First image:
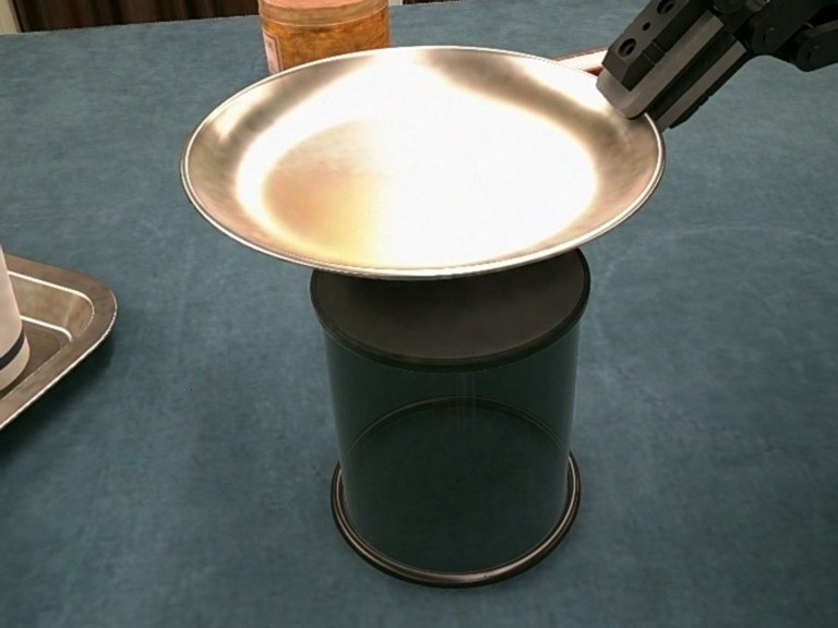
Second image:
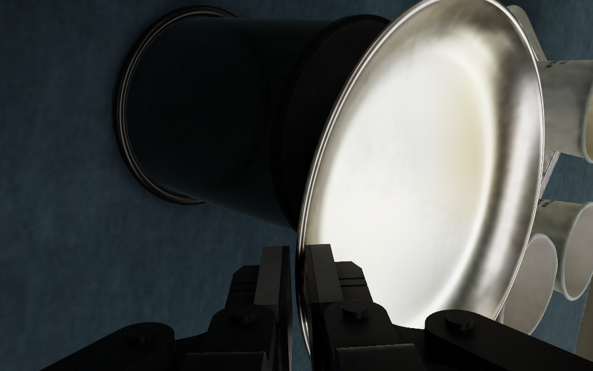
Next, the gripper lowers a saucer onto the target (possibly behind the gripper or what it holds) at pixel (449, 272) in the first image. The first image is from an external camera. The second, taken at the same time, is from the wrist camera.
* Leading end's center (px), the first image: (423, 177)
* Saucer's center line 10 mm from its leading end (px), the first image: (421, 147)
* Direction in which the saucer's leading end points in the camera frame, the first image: [0.04, 0.79, 0.61]
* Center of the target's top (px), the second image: (362, 136)
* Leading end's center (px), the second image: (414, 202)
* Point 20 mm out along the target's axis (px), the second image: (409, 145)
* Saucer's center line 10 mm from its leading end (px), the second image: (439, 208)
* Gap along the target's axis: 0.0225 m
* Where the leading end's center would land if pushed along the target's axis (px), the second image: (363, 188)
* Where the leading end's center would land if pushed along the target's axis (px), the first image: (426, 239)

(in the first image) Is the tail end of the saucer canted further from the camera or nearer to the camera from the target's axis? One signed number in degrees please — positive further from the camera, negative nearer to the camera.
0

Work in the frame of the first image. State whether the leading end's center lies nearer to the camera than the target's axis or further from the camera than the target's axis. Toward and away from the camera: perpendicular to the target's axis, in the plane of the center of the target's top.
Further

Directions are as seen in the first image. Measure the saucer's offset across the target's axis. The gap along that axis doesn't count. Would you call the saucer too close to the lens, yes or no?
No

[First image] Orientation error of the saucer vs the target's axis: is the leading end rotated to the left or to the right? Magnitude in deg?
Left, 1 degree
